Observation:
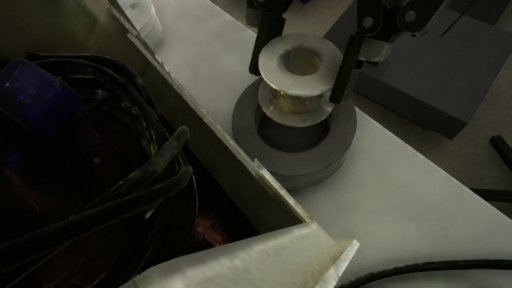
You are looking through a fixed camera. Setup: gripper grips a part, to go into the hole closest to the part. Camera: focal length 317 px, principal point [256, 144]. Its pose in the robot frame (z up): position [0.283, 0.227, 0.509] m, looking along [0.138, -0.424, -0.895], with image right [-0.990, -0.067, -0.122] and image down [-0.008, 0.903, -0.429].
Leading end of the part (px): [296, 96]
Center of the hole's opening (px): [292, 117]
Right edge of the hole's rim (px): [332, 115]
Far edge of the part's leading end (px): [294, 68]
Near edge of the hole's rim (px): [293, 152]
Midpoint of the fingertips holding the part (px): [295, 92]
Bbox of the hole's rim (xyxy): [254, 85, 332, 152]
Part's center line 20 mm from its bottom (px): [299, 74]
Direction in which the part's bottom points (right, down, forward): [0.00, 0.53, 0.85]
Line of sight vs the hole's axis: 30 deg
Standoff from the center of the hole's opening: 0.0048 m
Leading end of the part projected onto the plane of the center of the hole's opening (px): [296, 99]
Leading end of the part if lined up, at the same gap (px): [292, 113]

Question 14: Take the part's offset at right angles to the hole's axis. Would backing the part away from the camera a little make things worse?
Yes

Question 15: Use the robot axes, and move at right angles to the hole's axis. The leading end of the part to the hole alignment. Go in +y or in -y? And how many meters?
+y, 0.0138 m

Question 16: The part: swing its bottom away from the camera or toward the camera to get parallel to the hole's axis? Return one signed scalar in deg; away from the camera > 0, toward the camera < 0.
6

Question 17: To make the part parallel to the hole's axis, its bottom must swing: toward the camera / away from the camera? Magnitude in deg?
Away, 6 deg

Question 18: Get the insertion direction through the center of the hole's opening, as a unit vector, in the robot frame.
[0.00, 0.00, -1.00]

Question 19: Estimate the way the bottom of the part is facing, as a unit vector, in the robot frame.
[0.11, 0.12, -0.99]

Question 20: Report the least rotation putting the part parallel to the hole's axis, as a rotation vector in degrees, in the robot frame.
[-7, 6, 0]

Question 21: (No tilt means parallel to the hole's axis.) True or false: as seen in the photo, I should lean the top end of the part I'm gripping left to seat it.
True
